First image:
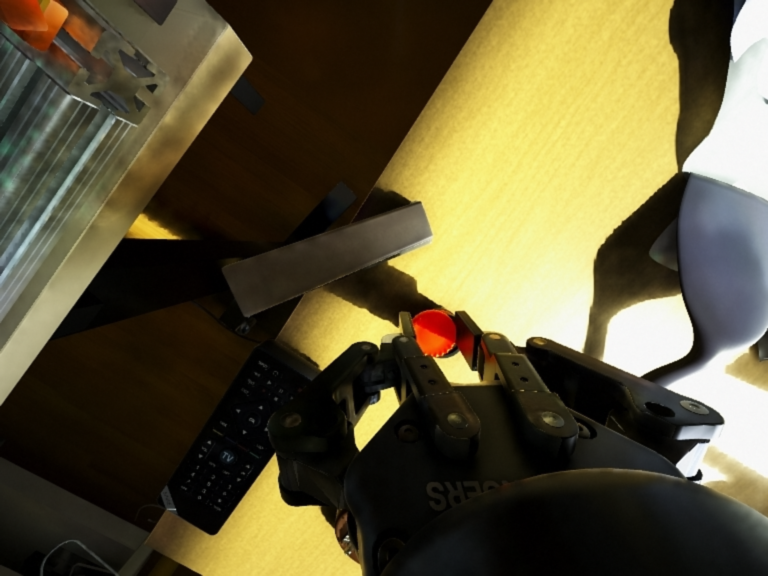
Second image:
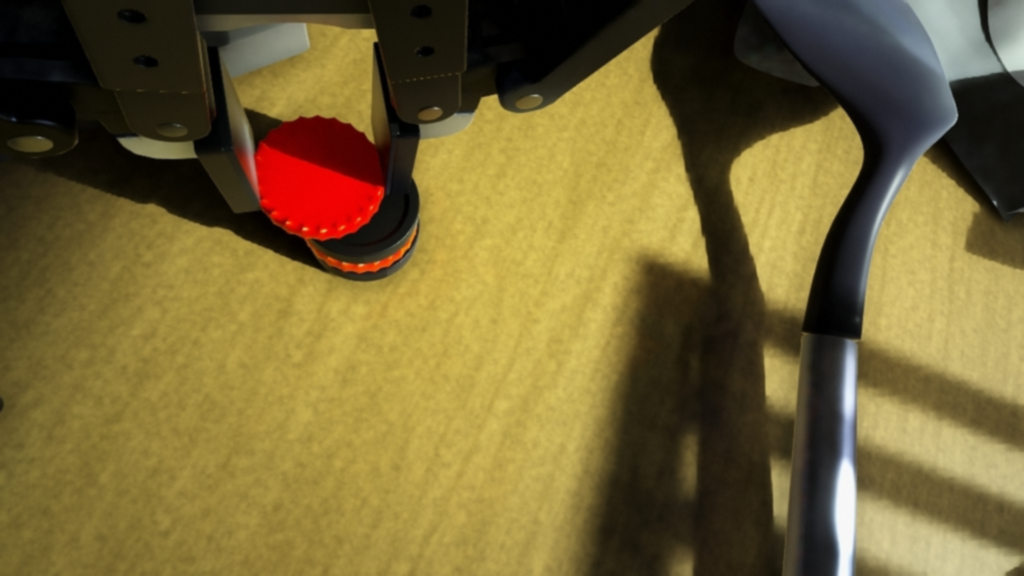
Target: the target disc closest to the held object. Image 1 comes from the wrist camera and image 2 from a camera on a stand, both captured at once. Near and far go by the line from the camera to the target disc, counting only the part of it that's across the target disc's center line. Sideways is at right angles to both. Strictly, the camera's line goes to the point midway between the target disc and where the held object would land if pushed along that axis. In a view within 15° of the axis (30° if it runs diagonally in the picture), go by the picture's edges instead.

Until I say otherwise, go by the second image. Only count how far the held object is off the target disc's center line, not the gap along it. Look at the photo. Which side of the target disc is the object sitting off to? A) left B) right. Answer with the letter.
A
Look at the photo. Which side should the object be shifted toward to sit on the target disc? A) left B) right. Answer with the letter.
B
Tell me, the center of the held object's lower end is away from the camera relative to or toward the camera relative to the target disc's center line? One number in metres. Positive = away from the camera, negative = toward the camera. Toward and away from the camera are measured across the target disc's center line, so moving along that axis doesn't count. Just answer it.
0.0047
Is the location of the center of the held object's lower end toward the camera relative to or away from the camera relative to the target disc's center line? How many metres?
away, 0.0047 m
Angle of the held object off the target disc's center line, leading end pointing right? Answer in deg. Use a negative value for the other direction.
-1.3
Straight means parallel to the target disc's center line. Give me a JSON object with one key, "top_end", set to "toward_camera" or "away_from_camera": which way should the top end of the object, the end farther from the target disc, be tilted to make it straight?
{"top_end": "away_from_camera"}
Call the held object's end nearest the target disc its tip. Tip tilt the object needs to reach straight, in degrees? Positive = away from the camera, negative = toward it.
-2.6°
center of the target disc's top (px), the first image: (442,336)
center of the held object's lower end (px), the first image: (430,332)
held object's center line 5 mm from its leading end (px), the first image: (432,334)
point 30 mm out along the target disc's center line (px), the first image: (454,355)
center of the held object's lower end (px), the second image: (321,182)
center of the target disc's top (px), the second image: (358,199)
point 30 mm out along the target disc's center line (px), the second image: (351,138)
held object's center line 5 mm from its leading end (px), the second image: (319,174)
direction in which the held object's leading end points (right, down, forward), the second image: [-0.24, 0.25, 0.94]
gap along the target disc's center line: 0.0026 m
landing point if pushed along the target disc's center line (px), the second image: (322,187)
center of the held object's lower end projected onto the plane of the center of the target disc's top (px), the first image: (430,330)
